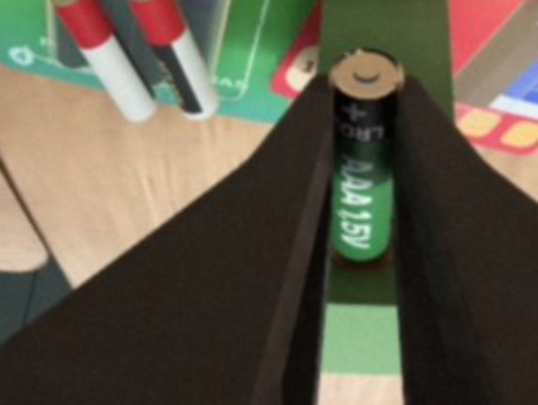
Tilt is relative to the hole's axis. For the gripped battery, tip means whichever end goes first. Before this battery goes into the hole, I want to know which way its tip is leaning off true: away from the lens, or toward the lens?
Toward the lens
